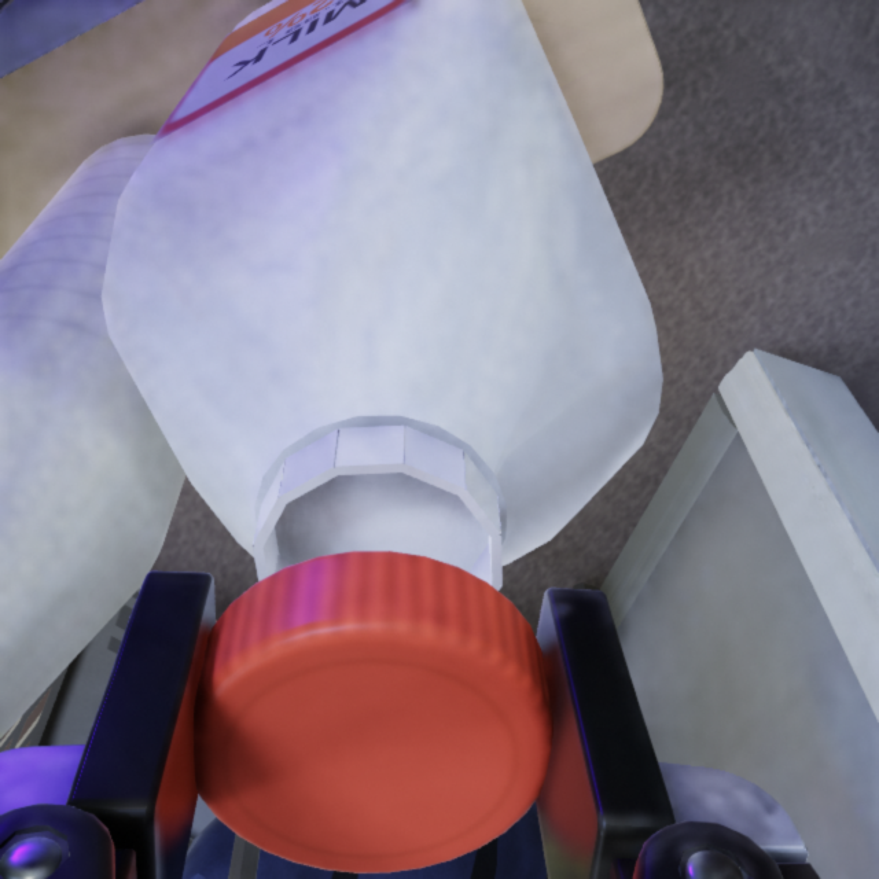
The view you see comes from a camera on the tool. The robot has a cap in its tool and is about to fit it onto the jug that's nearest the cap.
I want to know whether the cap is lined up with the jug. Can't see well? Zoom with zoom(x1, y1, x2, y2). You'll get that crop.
zoom(140, 339, 680, 879)
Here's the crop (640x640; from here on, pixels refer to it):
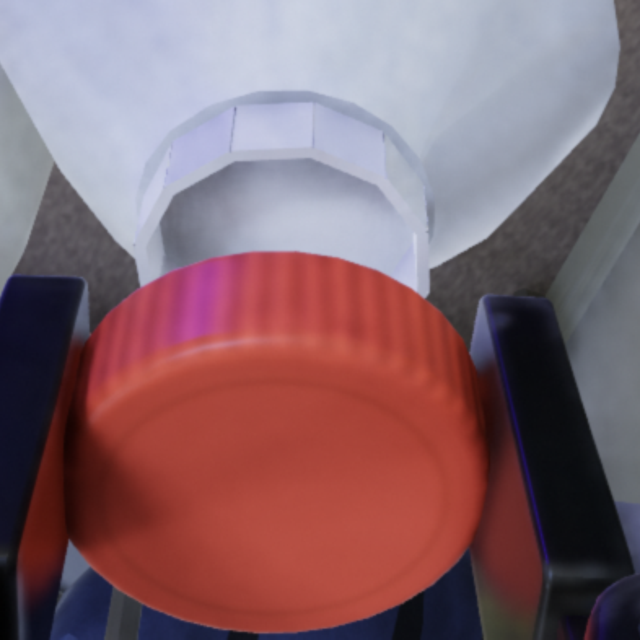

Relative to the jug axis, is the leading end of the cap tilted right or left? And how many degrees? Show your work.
Leading end at [276, 400]
10 mm back along its center line: [274, 479]
If it were straight, that would be at [273, 480]
The difference has a component of 1.7 px right
At about 10.89 px/mm, that's 1.7 / 10.89 = 0.2 mm
Its tail end leans asin(0.2 / 10) = 1° that way, so its leading end points left
Answer: left, 1°

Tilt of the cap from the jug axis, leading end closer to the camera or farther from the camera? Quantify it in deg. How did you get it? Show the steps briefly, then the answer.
If it were straight, the cap would be seen about 46° from end-on
It's seen about 46° from end-on
Its tail end leans 46 - 46 = 0°
Answer: 0°

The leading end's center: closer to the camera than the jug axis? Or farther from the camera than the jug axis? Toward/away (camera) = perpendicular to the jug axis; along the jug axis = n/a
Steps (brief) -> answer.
Leading end at [276, 400], jug at [282, 268]
Gap along the axis ≈ 22.3 mm
Pushed straight on, it lands at [283, 255]
Its miss has a component of 13.0 px closer to the camera
Scale that way ≈ 6.79 px/mm
Offset = 13.0 / 6.79 = 1.9 mm
Answer: closer
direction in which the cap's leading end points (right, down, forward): [-0.03, -0.55, 0.84]
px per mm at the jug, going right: 8.8
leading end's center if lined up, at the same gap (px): [275, 413]
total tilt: 1°
